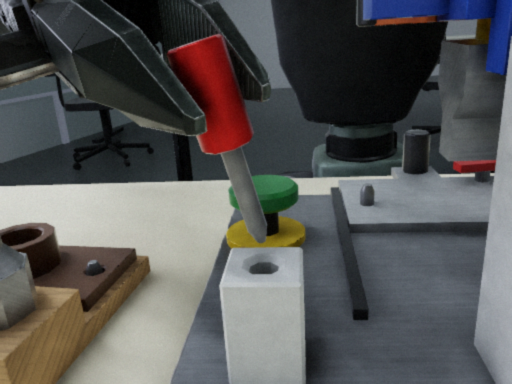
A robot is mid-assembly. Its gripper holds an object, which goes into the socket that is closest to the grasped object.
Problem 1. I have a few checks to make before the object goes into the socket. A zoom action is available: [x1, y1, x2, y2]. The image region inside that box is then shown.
[180, 130, 320, 270]
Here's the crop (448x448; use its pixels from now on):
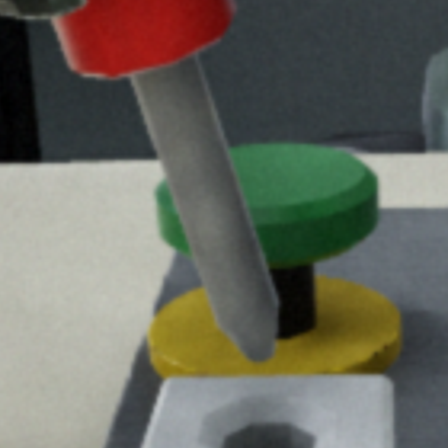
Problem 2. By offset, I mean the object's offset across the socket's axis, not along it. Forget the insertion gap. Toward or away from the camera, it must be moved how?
Toward the camera
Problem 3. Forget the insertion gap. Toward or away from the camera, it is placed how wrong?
Too far away from the camera
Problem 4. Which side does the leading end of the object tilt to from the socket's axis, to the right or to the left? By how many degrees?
Right, 14°
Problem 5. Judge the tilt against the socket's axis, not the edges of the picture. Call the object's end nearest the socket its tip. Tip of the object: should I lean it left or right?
Left.
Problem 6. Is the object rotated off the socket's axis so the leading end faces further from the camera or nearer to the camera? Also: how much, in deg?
Further, 2°
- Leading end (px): (263, 357)
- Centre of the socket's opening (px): (267, 427)
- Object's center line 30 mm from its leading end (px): (168, 79)
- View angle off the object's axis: 64°
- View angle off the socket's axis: 62°
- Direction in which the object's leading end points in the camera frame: [0.30, 0.89, 0.35]
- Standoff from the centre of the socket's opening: 4.6 mm
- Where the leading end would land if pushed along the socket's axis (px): (265, 398)
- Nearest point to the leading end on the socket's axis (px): (265, 385)
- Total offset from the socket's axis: 6.0 mm
